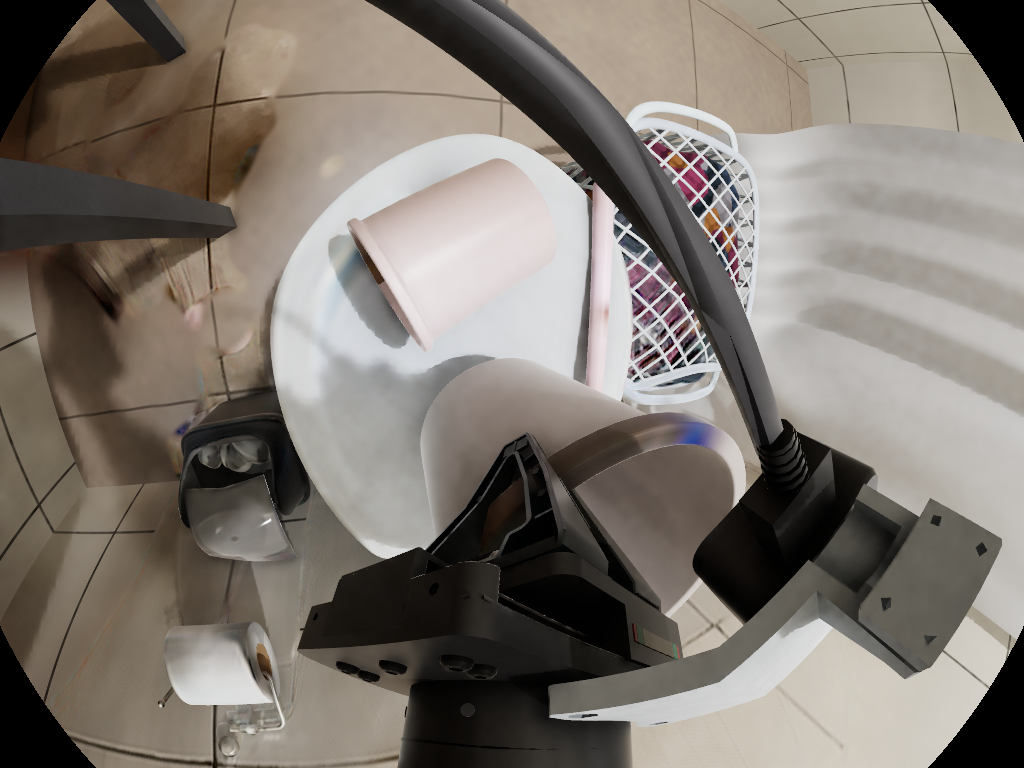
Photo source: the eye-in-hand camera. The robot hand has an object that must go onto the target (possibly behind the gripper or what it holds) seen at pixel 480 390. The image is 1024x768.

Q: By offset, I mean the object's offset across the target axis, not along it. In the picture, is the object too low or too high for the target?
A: It's too low in the picture.
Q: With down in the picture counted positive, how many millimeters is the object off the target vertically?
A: 20.1 mm
